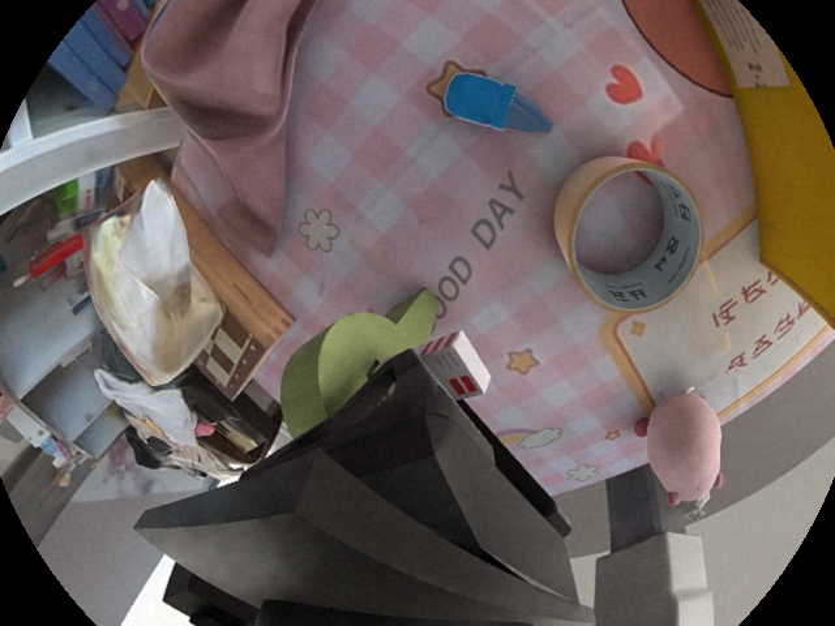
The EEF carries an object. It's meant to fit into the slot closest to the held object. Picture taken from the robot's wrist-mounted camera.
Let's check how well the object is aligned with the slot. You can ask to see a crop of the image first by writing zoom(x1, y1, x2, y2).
zoom(330, 290, 490, 450)
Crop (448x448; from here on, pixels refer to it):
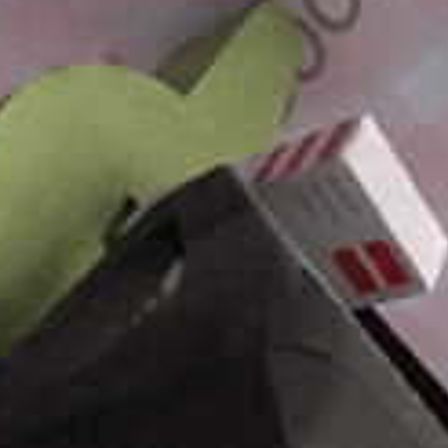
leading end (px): (175, 266)
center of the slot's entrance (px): (165, 270)
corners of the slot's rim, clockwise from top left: (128, 192), (224, 295), (203, 347), (99, 242)
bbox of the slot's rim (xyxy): [99, 192, 224, 347]
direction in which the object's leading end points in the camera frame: [-0.73, 0.33, 0.60]
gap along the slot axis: 3 mm
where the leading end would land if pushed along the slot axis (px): (164, 271)
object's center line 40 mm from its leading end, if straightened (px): (370, 184)
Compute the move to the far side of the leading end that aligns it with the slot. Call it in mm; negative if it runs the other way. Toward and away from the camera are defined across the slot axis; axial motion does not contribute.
0
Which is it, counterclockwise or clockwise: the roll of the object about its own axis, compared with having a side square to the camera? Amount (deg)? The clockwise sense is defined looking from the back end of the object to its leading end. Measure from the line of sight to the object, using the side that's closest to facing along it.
counterclockwise, 30°
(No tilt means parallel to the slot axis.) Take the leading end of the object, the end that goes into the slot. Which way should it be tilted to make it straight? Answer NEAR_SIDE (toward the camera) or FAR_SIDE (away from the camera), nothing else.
NEAR_SIDE
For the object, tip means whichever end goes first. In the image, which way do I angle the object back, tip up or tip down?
Tip down
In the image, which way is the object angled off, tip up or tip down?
Tip up
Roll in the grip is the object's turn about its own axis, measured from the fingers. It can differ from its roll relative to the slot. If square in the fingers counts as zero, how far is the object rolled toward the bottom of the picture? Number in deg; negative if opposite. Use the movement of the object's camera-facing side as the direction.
-6
